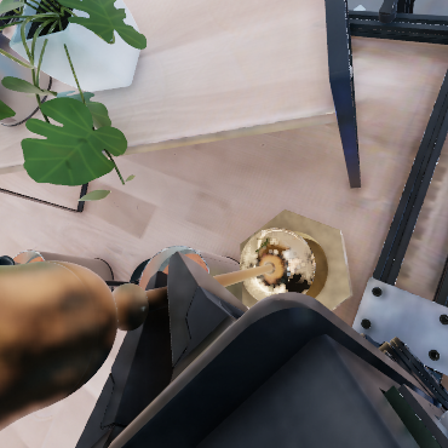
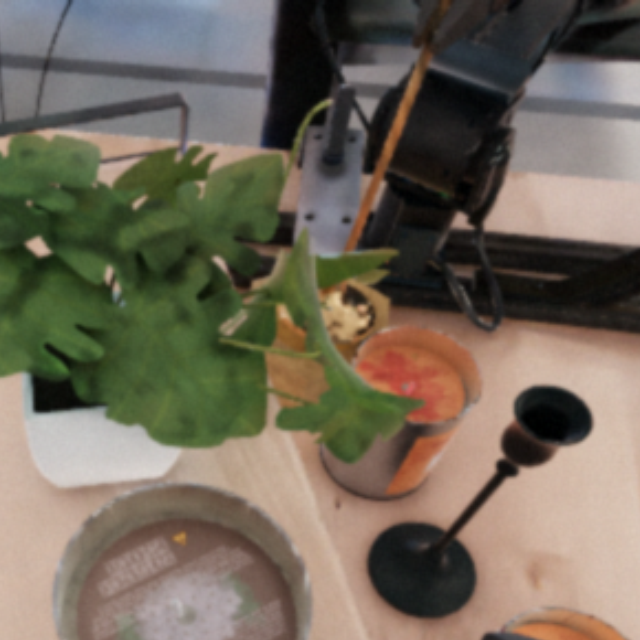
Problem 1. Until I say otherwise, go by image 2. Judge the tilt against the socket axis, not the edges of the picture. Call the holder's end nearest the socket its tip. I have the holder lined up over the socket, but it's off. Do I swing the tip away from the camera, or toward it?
Away from the camera.
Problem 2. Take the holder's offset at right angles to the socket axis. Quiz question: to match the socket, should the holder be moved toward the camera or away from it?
Away from it
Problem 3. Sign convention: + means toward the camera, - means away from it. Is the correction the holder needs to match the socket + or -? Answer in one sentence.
The correction is -.
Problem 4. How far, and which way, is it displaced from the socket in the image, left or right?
4 mm right
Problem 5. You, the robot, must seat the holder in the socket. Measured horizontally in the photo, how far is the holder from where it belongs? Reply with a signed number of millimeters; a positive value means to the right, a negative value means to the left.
+4 mm
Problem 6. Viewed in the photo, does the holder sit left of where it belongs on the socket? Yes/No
No
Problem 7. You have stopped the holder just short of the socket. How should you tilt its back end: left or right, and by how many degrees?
Left, 4°
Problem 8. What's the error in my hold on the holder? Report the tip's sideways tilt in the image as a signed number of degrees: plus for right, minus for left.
-4°
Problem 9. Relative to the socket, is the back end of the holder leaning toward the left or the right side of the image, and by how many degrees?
Toward the right side, 4 degrees
